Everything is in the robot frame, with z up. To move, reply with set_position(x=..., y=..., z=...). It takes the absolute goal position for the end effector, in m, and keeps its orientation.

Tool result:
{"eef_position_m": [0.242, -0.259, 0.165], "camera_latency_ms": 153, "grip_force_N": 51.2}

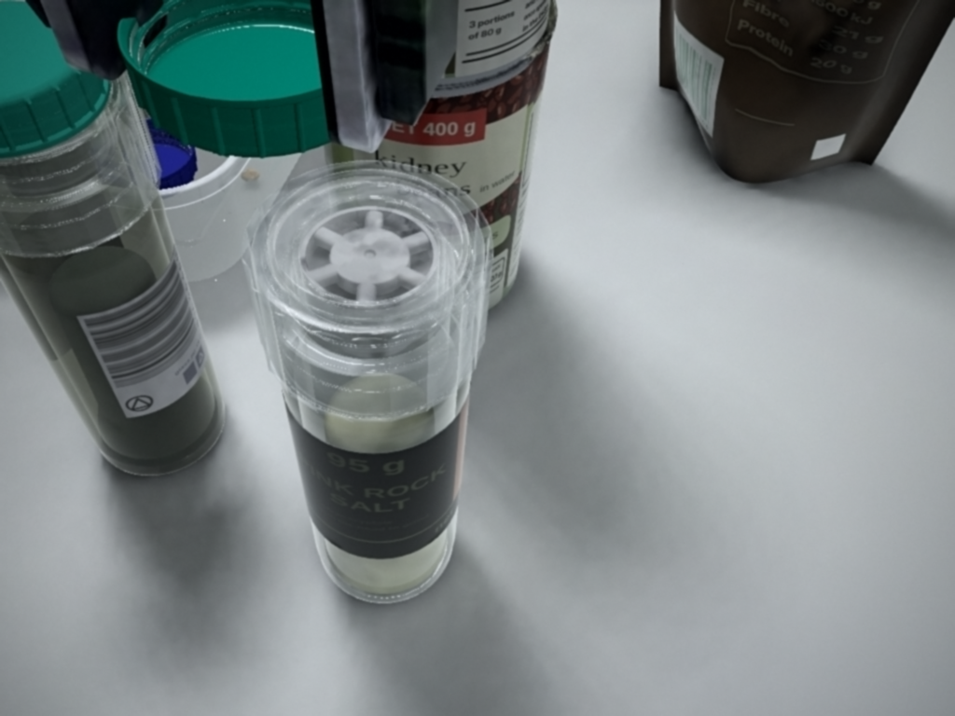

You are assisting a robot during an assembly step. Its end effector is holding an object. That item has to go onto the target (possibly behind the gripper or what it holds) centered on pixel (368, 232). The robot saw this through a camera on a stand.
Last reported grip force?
51.2 N

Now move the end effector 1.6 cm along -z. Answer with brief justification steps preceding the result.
Now at [0.242, -0.259, 0.165]
Move by [0.000, 0.000, -0.016]
x: 0.242 + 0.000 = 0.242
y: -0.259 + 0.000 = -0.259
z: 0.165 - 0.016 = 0.149
So: set_position(x=0.242, y=-0.259, z=0.149)
